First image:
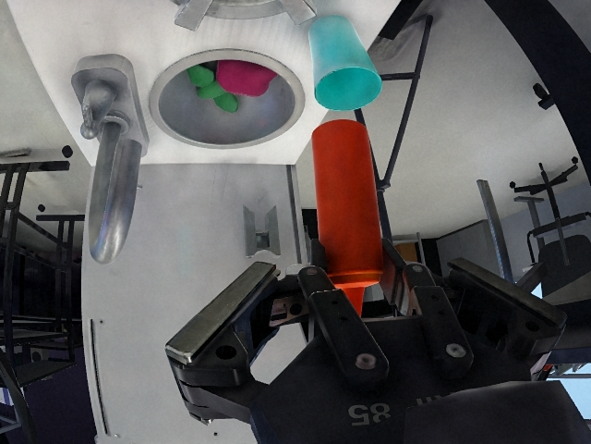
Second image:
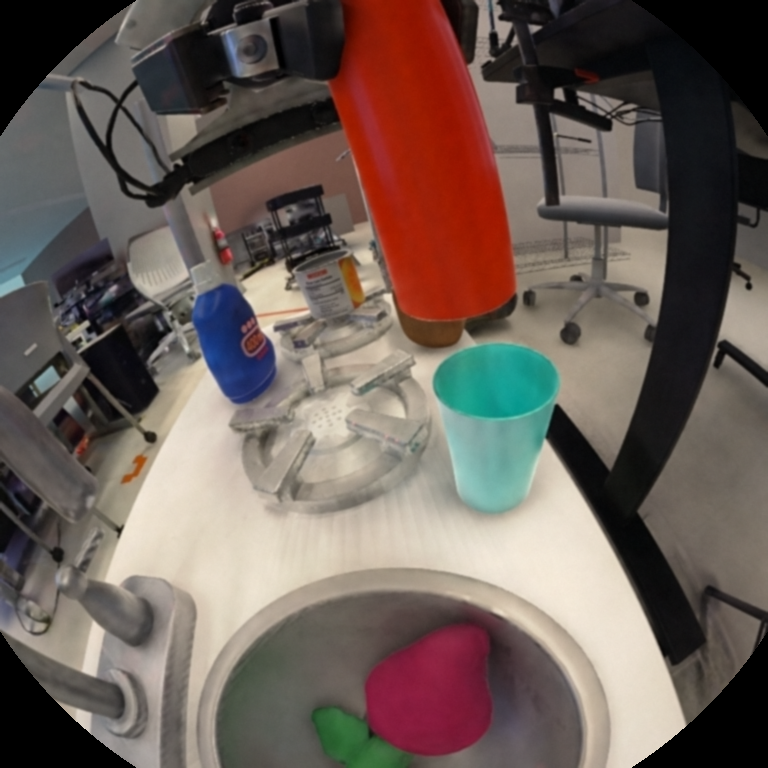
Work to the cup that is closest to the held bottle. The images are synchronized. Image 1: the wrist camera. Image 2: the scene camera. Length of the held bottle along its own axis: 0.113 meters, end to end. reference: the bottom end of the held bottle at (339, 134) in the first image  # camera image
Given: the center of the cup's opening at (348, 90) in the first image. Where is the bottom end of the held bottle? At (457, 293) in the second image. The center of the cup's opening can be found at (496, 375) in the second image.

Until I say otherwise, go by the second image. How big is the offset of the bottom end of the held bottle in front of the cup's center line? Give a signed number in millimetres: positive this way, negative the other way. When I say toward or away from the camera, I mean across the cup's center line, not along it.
7.8

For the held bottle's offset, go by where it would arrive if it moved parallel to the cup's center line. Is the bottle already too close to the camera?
Yes

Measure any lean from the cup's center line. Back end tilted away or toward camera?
toward

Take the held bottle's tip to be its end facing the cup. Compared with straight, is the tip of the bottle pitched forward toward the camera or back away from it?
The tip is pitched back away from the camera.
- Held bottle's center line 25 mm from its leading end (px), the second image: (439, 211)
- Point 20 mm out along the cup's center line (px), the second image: (494, 326)
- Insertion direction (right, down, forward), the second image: [0.22, 0.80, 0.56]
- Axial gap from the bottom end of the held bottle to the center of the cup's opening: 35.9 mm
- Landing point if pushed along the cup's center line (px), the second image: (467, 389)
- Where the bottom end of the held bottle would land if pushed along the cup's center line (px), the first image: (329, 91)

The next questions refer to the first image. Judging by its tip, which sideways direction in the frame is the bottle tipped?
Right

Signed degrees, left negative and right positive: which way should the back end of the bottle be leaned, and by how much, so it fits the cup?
+4.4°
